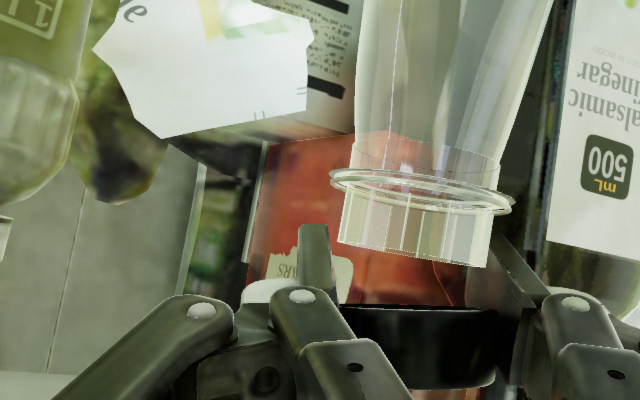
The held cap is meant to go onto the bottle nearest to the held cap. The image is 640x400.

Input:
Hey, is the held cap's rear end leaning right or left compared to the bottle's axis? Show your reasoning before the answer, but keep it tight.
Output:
Leading end at x=407, y=306
10 mm back along its center line: x=406, y=350
If it were straight, that would be at x=399, y=349
The difference has a component of 6.6 px right
At about 4.4 px/mm, that's 6.6 / 4.4 = 1.5 mm
Its rear end leans asin(1.5 / 10) = 9° that way, so its leading end points left
=> Right

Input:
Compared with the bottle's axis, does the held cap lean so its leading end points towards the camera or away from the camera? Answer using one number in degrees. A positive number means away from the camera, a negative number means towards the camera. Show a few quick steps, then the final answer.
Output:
If it were straight, the held cap would be seen about 93° from end-on
It's seen about 92° from end-on
Its rear end leans 93 - 92 = 1° towards the camera, so its leading end points away from the camera
=> 1
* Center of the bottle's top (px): x=408, y=254
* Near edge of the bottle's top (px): x=408, y=251
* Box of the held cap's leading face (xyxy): [320, 302, 497, 311]
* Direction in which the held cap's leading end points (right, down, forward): [0.03, -0.99, 0.12]
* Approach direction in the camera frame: [0.18, -0.98, 0.09]
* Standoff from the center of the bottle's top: 12.0 mm
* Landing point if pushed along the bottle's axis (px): x=415, y=255
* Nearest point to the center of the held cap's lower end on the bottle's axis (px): x=400, y=305
